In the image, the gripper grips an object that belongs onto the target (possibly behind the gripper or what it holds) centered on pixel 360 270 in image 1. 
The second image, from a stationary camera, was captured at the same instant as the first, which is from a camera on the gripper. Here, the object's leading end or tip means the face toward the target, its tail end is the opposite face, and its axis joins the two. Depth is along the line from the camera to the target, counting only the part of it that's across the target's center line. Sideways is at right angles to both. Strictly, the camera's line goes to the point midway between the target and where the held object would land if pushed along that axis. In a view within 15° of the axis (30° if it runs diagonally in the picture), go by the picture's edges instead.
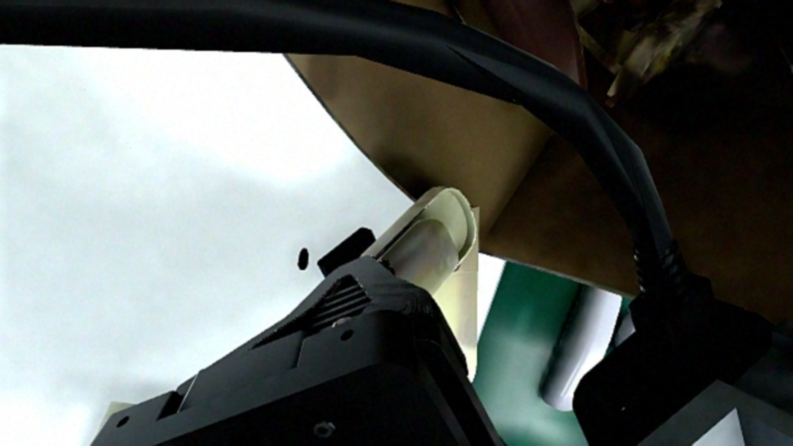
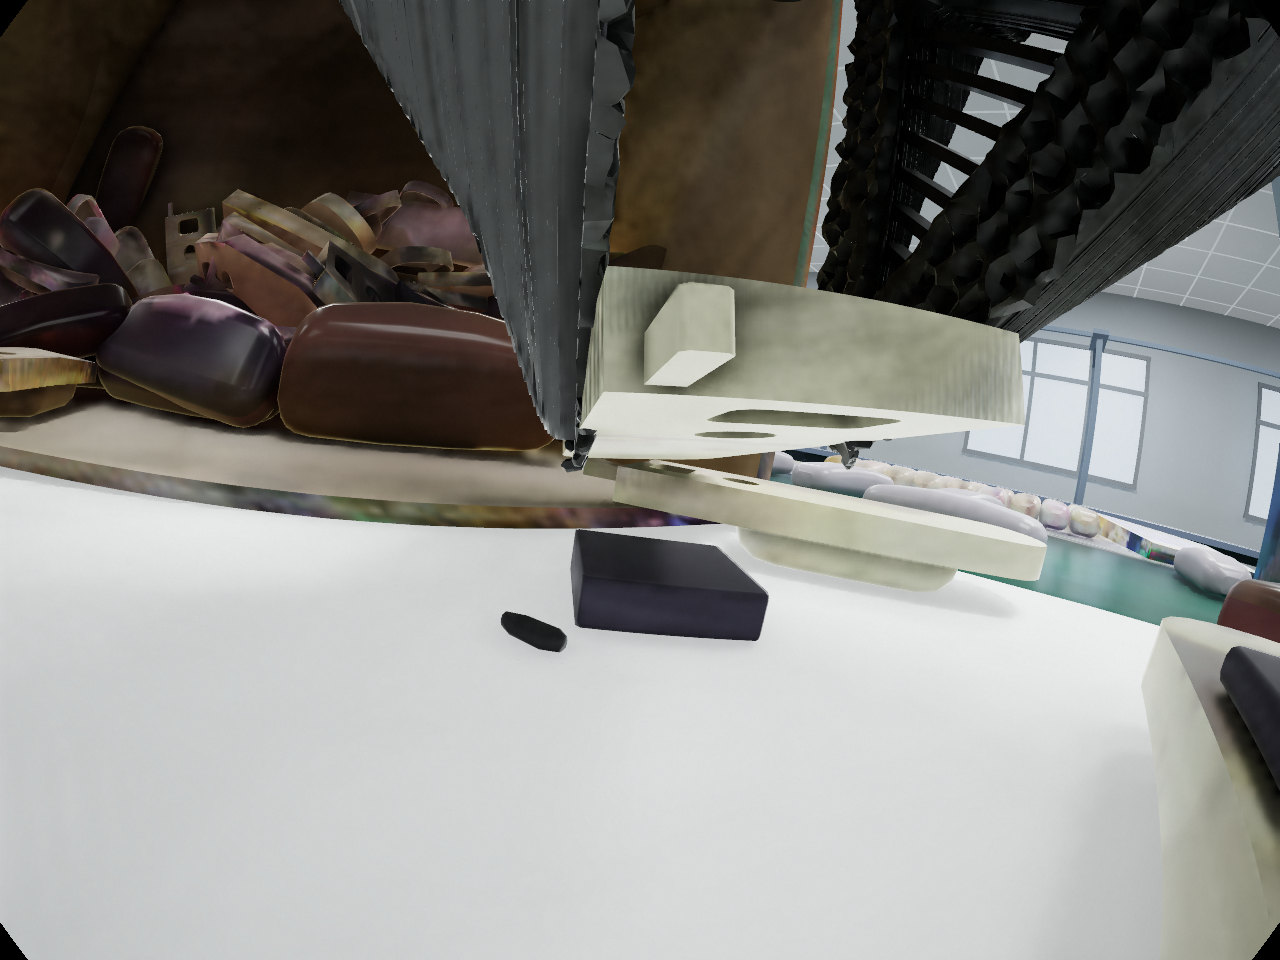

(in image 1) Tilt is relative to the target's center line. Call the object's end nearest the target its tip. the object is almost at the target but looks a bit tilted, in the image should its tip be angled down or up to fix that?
its tip should be angled up.
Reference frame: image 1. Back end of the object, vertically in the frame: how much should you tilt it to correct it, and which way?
11°, down
